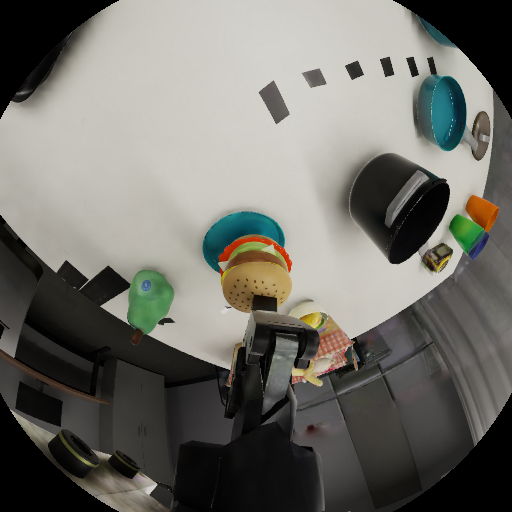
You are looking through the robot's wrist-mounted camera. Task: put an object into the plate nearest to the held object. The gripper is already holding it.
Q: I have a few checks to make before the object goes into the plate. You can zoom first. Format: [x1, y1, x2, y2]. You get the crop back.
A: [160, 170, 320, 330]
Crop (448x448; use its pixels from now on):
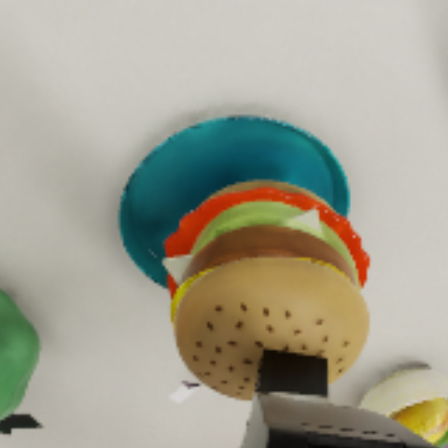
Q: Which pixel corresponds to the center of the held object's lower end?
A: (265, 250)
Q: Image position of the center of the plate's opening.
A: (236, 221)
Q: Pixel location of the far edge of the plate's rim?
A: (256, 295)
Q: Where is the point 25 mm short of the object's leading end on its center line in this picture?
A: (266, 292)
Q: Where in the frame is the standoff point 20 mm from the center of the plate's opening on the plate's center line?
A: (244, 252)
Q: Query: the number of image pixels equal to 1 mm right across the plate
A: 2.4
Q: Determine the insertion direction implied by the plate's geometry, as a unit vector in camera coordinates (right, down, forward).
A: [-0.19, -0.65, 0.73]
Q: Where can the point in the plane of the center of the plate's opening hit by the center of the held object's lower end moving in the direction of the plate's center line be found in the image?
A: (258, 228)
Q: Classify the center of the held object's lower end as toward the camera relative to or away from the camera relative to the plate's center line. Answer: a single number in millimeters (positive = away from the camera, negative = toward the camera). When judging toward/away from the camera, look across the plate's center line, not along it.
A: 7
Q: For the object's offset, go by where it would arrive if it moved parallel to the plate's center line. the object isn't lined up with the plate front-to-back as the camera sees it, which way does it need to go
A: forward, toward the camera
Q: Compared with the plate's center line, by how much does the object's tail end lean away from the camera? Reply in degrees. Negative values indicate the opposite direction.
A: -5
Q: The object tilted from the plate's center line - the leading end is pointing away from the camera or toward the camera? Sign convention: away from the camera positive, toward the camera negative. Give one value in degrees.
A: 5
